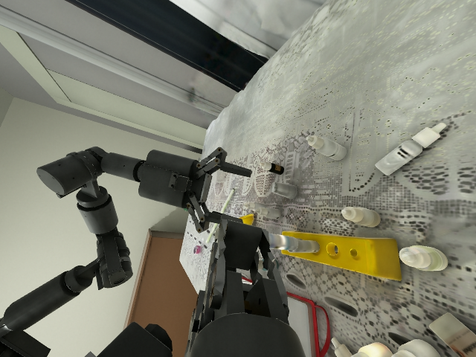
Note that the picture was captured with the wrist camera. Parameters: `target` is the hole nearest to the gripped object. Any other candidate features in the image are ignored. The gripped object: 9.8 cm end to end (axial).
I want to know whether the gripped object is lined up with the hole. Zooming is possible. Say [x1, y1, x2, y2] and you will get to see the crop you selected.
[260, 200, 370, 310]
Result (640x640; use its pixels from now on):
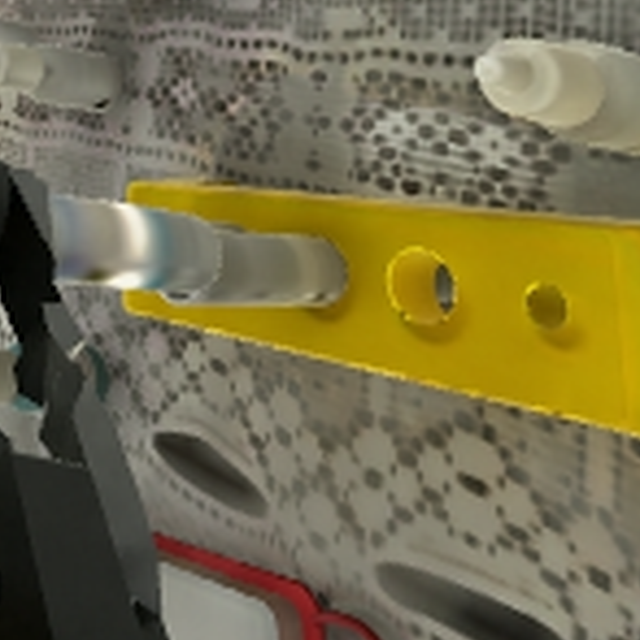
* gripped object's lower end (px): (205, 255)
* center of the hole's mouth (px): (420, 286)
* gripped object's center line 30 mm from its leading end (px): (79, 240)
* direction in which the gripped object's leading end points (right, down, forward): [0.93, 0.21, 0.31]
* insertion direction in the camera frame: [0.86, 0.23, 0.45]
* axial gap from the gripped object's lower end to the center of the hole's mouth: 66.2 mm
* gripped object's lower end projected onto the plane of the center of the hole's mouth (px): (407, 272)
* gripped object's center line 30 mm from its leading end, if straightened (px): (93, 245)
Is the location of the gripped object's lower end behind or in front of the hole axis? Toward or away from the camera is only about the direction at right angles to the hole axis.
behind
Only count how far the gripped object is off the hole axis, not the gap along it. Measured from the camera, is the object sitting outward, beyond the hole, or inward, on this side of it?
Outward
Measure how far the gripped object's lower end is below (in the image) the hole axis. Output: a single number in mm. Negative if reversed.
-2.8
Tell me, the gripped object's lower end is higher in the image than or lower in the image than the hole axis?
higher
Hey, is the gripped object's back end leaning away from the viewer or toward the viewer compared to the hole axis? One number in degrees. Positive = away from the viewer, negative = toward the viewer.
8.8
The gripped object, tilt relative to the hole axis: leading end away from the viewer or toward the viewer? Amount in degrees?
toward, 8.8°
